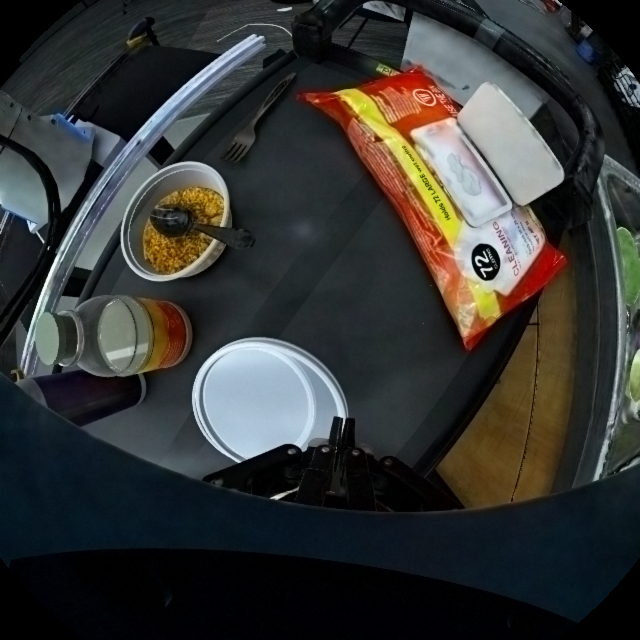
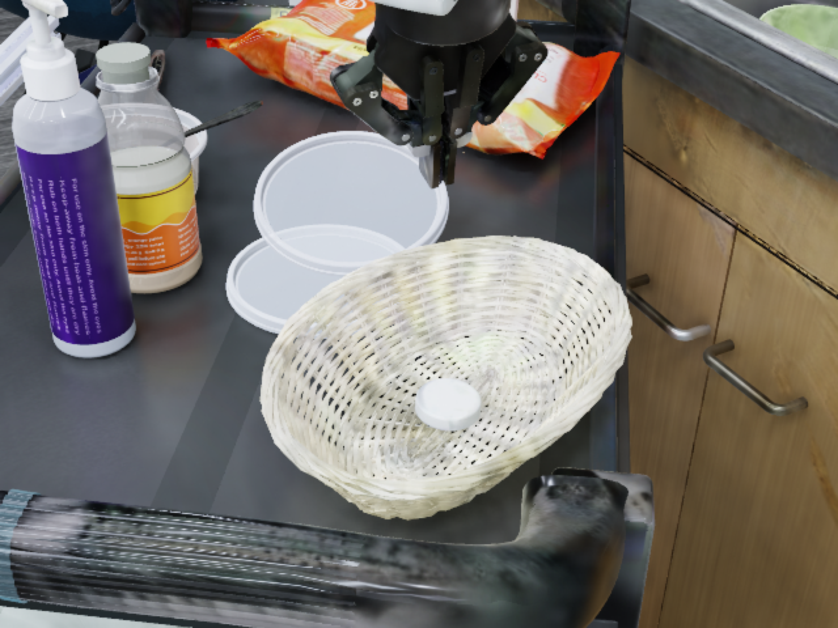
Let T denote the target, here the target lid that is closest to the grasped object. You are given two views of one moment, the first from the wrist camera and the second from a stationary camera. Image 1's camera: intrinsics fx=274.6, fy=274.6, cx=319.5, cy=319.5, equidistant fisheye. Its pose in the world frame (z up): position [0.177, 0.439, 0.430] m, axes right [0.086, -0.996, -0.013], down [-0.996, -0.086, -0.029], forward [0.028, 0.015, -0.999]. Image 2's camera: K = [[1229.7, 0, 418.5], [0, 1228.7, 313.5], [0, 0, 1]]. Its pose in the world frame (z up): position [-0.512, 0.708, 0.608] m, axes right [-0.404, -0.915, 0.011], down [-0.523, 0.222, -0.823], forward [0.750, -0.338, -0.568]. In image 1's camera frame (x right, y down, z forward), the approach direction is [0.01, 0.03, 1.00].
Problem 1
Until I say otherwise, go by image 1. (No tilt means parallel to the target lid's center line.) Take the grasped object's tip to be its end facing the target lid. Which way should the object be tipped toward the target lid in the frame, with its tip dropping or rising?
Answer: dropping
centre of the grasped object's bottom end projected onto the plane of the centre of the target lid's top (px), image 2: (352, 255)
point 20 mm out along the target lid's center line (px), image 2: (321, 244)
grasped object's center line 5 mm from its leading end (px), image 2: (351, 198)
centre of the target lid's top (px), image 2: (322, 271)
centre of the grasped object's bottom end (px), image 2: (351, 204)
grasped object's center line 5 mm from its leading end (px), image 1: (266, 416)
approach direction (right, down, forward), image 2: [-0.01, 0.82, 0.57]
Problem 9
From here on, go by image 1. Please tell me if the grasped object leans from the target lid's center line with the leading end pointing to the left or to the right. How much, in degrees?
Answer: right, 7°
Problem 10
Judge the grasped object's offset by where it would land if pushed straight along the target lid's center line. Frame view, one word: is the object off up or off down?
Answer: up
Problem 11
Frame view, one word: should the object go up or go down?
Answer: down
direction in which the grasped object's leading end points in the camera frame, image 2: [-0.03, 0.64, 0.77]
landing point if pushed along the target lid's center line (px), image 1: (276, 400)
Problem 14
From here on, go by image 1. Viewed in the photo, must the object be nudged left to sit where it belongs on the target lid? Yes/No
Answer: Yes
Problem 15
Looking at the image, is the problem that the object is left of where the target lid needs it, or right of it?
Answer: It's right of it.
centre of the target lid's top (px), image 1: (249, 407)
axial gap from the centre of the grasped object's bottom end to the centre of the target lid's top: 37.4 mm
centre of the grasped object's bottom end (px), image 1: (268, 413)
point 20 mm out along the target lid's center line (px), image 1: (243, 414)
